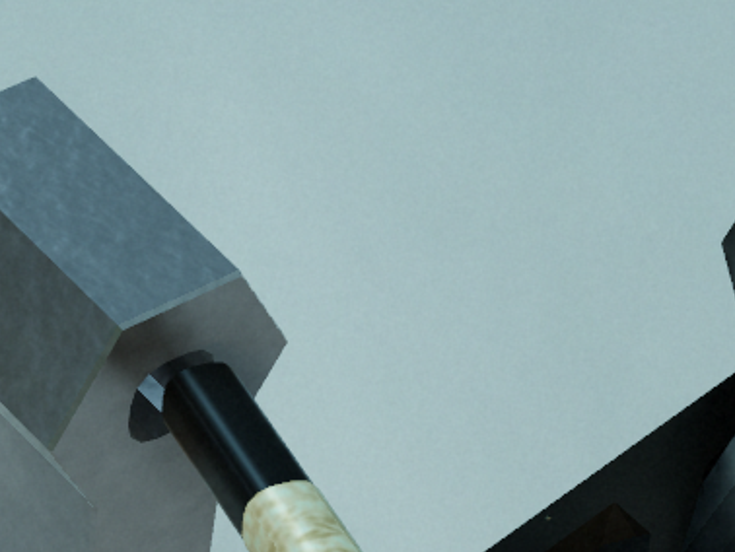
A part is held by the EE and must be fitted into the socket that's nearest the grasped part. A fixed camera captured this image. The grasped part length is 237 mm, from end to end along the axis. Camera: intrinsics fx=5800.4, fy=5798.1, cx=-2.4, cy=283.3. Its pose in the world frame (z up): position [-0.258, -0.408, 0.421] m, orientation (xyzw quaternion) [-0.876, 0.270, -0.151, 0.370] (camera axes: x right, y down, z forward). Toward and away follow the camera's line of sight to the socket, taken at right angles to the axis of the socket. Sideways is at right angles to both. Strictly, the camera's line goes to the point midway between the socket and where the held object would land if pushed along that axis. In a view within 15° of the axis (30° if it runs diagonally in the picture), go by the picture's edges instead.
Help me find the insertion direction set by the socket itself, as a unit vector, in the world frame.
[0.00, 1.00, 0.00]

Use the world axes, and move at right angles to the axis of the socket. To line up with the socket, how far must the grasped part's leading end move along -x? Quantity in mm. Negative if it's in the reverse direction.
+0.3

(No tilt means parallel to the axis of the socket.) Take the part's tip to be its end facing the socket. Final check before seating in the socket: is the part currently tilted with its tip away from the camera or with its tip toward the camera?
It is tilted with its tip 14° away from the camera.

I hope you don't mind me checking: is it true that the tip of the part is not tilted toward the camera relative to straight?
Yes

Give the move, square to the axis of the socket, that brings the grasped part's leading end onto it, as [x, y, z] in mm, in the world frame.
[-0.3, 0.0, -2.8]

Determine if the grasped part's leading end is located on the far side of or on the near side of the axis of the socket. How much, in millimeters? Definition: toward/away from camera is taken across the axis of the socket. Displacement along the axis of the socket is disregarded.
near side, 2.1 mm

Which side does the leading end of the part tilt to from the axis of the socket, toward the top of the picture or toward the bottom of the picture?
up
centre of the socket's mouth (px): (171, 396)
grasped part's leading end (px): (195, 391)
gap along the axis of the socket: 2.9 mm
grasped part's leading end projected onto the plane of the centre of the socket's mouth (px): (176, 373)
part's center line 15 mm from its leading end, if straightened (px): (298, 491)
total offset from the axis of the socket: 2.8 mm
